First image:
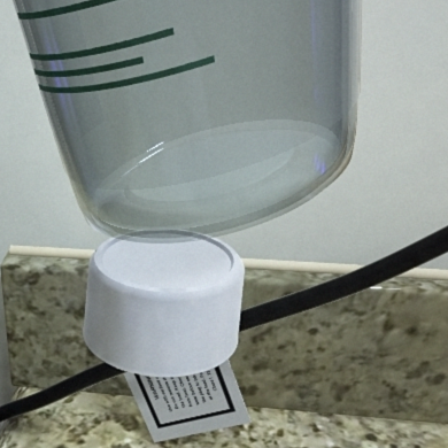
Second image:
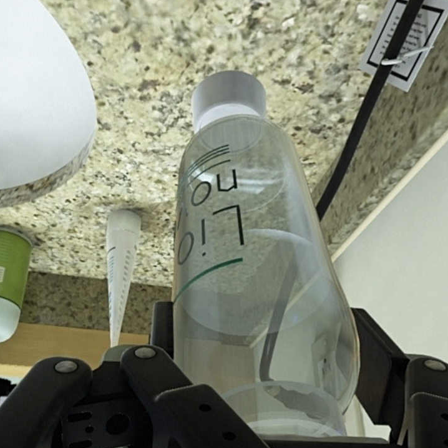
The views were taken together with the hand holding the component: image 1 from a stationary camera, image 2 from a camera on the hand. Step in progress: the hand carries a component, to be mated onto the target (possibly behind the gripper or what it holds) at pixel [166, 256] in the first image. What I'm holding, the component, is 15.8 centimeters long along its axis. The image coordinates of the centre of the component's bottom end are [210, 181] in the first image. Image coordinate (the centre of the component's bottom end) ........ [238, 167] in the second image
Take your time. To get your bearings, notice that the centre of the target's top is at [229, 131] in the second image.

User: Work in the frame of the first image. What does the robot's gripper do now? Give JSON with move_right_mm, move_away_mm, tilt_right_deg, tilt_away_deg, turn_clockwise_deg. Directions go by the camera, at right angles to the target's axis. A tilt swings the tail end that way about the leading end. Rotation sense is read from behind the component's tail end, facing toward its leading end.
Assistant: {"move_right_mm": -7.5, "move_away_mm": -6.0, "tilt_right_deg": 15, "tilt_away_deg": 3, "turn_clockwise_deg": 0}
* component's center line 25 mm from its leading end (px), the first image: [190, 49]
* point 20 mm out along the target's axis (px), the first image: [175, 161]
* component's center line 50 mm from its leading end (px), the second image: [246, 234]
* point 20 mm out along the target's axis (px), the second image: [231, 163]
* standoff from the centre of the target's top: 14 mm
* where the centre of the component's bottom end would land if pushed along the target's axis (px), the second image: [236, 144]
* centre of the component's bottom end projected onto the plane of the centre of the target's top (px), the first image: [201, 247]
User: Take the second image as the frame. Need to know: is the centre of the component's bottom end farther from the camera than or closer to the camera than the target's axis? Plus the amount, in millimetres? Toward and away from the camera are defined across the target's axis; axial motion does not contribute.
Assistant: farther, 9 mm
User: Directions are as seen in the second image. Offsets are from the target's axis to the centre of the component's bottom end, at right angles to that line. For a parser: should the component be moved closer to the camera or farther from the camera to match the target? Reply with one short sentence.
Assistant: It should be moved closer to the camera.
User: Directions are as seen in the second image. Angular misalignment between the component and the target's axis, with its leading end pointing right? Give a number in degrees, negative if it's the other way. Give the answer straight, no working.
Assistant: -2
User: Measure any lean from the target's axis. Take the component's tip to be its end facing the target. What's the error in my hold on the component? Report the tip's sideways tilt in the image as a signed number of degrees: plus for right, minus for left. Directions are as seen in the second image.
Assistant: -2°
